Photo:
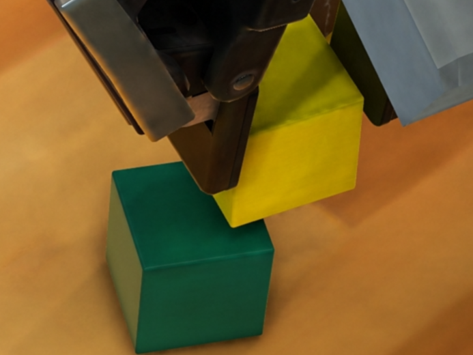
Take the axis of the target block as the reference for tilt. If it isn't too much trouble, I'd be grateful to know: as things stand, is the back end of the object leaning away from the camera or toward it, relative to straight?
Toward
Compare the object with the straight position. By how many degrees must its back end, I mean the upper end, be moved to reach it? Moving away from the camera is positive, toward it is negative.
+2°
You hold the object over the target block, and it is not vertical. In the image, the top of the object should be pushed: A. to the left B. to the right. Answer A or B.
B
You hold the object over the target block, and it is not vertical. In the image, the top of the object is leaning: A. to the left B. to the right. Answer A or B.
A
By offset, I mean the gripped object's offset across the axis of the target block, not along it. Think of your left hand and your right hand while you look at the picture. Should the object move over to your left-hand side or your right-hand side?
It should move over to the left-hand side.
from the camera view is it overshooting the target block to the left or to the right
to the right
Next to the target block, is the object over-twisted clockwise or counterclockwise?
counterclockwise
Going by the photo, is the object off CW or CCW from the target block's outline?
It's off 9° CCW.
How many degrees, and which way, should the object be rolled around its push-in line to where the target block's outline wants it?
9° clockwise.
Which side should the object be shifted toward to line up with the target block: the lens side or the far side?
the lens side
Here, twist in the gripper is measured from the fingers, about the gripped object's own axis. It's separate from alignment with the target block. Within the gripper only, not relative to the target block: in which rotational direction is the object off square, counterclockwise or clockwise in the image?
Clockwise
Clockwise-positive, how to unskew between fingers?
-6°
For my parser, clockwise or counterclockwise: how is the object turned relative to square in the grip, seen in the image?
clockwise
